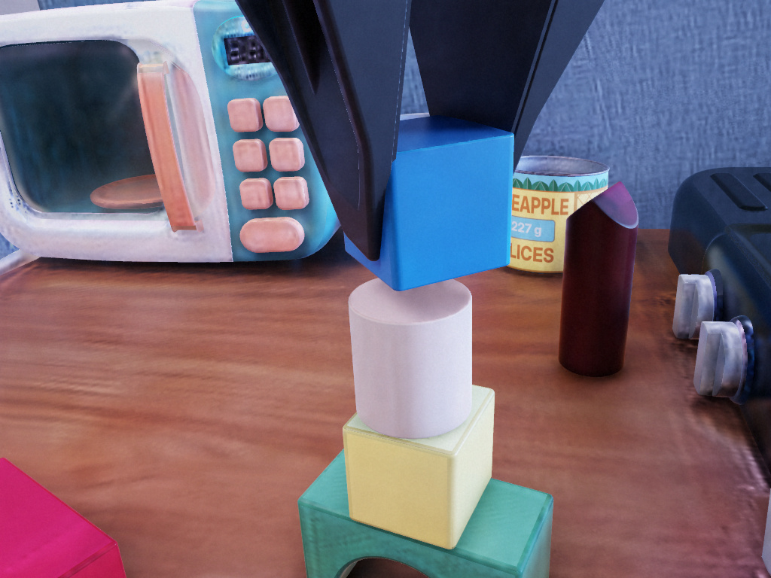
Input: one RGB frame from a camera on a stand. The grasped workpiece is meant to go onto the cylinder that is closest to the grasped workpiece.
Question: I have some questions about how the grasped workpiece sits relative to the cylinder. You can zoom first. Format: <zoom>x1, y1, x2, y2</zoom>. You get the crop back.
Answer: <zoom>290, 50, 620, 380</zoom>
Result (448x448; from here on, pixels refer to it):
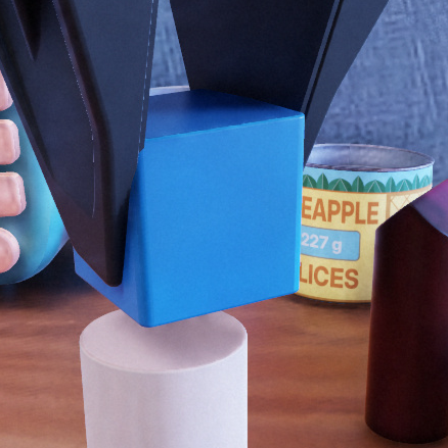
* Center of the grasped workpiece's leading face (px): (183, 281)
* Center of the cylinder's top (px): (162, 333)
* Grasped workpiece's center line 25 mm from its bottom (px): (179, 135)
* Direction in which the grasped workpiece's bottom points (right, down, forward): [0.05, 0.91, 0.41]
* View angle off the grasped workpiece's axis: 68°
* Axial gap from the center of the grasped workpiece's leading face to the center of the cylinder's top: 8 mm
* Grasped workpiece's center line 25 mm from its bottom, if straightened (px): (179, 135)
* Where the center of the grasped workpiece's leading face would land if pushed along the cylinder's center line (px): (184, 325)
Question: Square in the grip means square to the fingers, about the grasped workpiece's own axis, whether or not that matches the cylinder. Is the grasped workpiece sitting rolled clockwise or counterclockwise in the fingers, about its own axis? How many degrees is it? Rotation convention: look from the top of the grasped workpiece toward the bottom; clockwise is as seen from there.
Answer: Clockwise, 9°
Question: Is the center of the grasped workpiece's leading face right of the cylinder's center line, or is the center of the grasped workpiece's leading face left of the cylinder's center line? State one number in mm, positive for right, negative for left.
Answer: 4
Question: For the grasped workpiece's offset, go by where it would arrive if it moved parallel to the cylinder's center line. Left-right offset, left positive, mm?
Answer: -4 mm
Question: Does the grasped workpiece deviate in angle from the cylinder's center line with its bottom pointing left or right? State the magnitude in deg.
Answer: 0°
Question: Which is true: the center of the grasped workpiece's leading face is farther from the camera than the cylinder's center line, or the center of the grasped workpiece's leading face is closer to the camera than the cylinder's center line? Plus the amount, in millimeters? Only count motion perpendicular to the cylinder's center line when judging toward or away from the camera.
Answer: Farther, 3 mm
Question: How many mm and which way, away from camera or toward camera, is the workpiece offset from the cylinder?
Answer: 3 mm away from the camera.
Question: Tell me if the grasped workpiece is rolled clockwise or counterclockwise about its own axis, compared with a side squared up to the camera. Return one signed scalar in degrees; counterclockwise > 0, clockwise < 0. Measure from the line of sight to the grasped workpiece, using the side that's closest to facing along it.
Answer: 27
